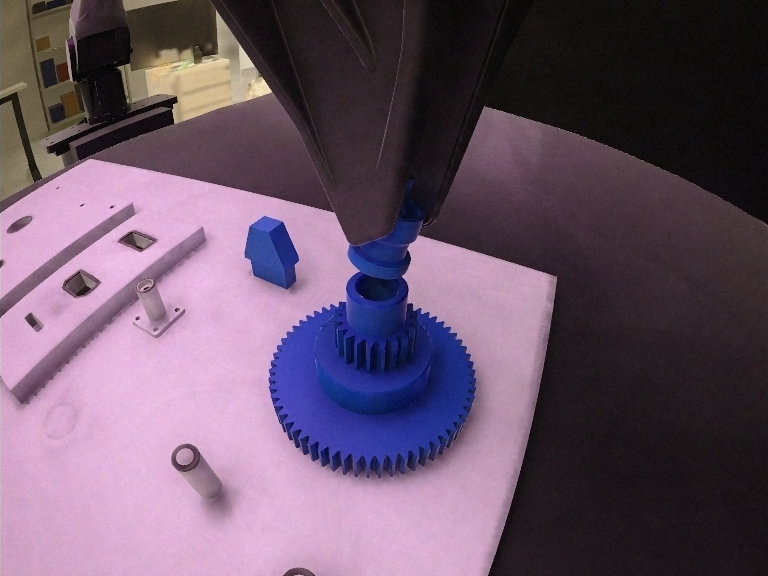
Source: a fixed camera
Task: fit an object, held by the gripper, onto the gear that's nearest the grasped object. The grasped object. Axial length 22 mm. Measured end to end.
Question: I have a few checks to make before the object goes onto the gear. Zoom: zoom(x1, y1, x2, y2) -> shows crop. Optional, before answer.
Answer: zoom(330, 200, 450, 320)
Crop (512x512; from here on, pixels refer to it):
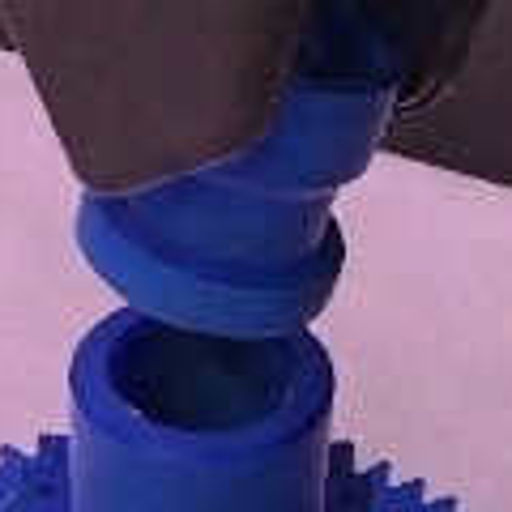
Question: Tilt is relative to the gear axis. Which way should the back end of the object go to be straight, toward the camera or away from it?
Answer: Toward the camera, by 3.3°.
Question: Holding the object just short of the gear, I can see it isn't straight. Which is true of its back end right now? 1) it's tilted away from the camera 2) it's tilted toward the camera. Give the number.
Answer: 1
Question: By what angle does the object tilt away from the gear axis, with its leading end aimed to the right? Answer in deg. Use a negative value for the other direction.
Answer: -13.5
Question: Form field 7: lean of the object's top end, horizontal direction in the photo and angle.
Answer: Right, 13.5°
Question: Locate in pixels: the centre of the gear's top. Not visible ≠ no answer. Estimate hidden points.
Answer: (202, 366)
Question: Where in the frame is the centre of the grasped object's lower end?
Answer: (202, 259)
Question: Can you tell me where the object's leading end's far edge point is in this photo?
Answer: (203, 190)
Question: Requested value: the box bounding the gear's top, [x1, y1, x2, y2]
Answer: [68, 284, 336, 458]
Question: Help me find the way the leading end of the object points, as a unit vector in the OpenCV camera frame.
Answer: [-0.28, 0.77, 0.58]
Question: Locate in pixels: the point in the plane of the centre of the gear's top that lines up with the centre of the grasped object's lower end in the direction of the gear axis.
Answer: (198, 361)
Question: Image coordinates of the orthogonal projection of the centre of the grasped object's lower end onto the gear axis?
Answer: (207, 263)
